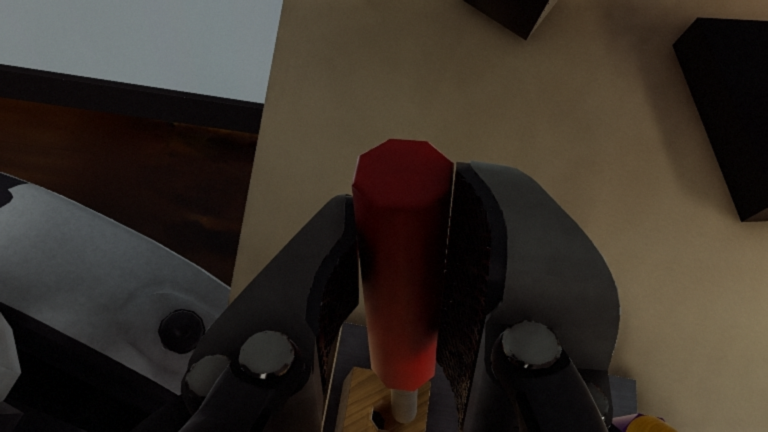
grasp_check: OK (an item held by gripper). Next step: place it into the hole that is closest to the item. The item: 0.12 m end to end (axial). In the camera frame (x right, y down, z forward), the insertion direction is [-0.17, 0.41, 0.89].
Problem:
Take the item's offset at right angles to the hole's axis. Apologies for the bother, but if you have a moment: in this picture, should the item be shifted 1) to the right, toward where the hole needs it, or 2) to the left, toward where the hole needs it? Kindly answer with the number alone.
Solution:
2
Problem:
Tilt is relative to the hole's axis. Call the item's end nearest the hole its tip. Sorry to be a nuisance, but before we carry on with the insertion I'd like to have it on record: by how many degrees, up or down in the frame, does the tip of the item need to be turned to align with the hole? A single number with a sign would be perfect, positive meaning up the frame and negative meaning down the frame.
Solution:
+14.2°
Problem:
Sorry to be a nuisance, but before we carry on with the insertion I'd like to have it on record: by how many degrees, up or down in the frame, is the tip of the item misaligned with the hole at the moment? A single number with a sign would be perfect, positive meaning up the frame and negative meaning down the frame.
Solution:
-14.2°
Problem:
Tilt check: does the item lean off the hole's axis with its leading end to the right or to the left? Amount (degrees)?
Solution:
Right, 11.3°
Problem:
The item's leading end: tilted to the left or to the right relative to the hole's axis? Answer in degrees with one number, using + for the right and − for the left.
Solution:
11.3
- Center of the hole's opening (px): (386, 415)
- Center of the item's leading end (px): (404, 411)
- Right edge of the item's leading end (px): (416, 410)
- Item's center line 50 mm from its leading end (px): (404, 345)
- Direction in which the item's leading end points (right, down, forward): [0.03, 0.63, 0.78]
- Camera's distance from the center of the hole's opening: 22.1 cm
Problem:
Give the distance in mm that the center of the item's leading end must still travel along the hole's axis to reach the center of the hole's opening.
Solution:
Can't tell exactly from nearly end-on: roughly 0 to 18 mm. A look from the side would help.
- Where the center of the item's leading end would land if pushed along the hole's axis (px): (396, 415)
